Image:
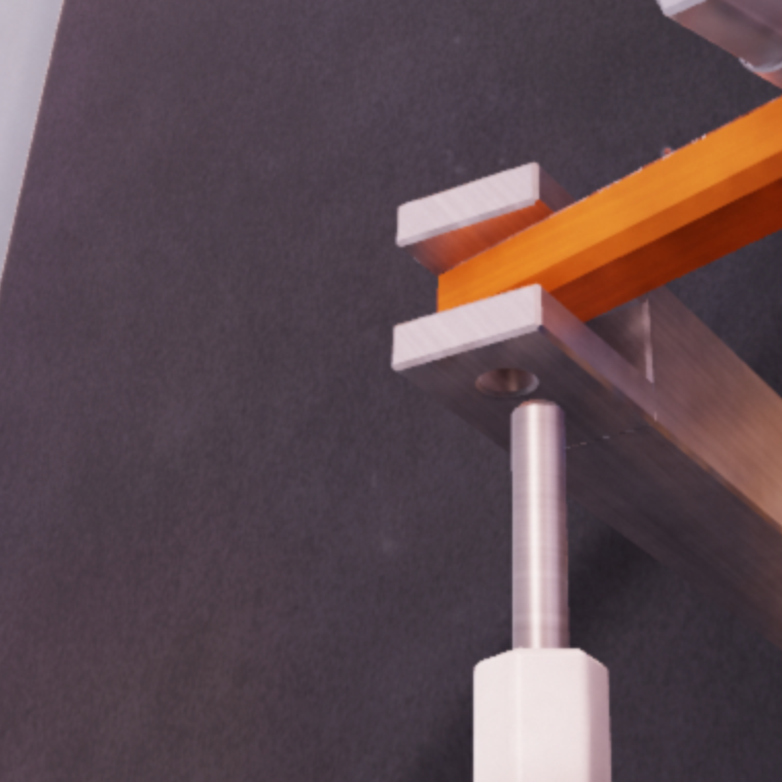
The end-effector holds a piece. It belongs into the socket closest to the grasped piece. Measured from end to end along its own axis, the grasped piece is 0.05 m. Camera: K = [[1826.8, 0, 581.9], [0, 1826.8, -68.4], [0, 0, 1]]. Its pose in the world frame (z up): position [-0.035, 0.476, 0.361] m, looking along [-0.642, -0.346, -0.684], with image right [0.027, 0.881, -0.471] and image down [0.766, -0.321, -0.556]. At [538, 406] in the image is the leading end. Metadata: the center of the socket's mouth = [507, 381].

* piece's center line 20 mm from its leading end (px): [540, 584]
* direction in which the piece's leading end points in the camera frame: [-0.03, -0.82, 0.58]
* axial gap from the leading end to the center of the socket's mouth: 5.2 mm
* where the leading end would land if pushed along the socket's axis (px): [537, 365]
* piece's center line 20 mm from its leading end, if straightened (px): [540, 579]

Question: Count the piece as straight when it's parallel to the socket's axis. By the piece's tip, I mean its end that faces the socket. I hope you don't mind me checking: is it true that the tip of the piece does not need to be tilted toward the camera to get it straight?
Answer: Yes

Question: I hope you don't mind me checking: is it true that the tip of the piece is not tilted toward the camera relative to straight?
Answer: No

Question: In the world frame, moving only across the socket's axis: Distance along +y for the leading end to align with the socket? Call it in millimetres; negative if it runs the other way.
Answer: -5.1

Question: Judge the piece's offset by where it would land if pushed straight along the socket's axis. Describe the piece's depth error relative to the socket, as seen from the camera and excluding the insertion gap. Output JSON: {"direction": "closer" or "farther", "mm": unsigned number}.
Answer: {"direction": "closer", "mm": 4.2}

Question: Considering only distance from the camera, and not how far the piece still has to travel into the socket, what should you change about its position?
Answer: Move it farther from the camera

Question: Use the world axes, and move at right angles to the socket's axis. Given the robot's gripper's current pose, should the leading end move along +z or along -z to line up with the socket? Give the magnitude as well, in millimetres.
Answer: 1.9 mm -z

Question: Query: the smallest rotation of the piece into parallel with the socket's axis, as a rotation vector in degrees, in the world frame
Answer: [0, -4, 2]

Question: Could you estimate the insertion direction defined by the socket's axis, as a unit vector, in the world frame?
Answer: [-1.00, 0.00, 0.00]

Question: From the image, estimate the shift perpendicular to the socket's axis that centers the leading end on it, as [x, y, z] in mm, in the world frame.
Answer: [0.0, -5.1, -1.9]
